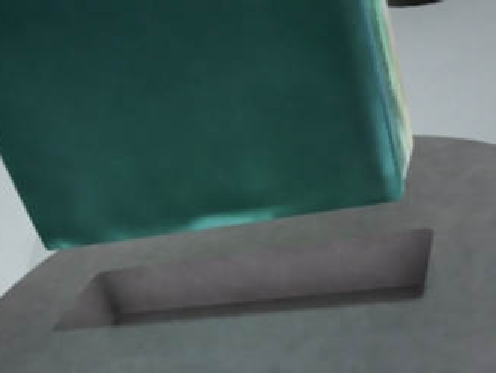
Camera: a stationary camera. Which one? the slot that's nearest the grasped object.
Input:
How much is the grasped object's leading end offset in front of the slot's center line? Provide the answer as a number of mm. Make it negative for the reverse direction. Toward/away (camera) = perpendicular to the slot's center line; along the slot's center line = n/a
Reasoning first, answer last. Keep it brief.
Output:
Leading end at (218, 205), slot at (229, 283)
Gap along the axis ≈ 10.5 mm
Pushed straight in, it lands at (236, 254)
Its miss has a component of 24.7 px away from the viewer
Scale that way ≈ 2.45 px/mm
Offset = 24.7 / 2.45 = 10.1 mm
Final answer: -10.1
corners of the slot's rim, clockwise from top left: (97, 272), (434, 226), (422, 298), (50, 332)
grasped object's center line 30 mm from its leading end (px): (162, 36)
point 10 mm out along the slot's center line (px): (211, 234)
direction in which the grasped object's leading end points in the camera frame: [0.31, 0.78, 0.55]
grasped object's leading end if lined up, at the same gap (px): (210, 232)
